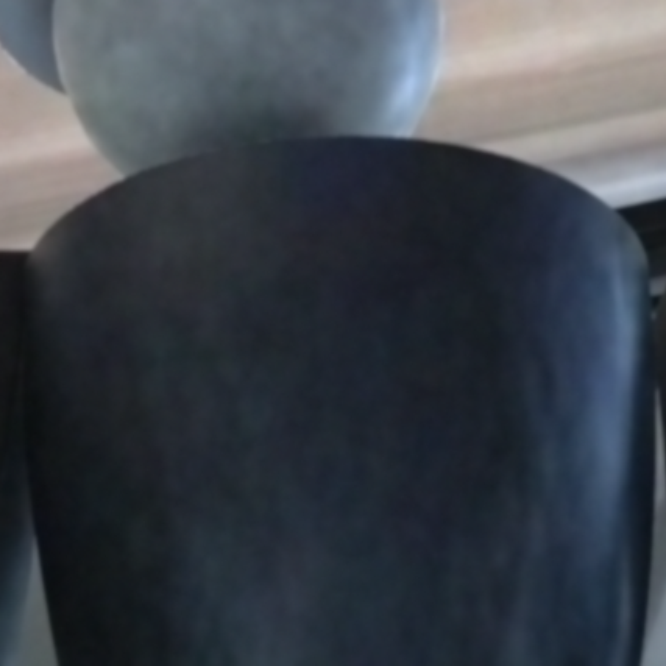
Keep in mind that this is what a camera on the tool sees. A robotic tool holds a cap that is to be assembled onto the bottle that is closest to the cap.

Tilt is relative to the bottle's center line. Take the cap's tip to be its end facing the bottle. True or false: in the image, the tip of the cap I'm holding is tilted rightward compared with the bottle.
True

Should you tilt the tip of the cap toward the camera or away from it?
away

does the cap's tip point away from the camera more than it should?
no
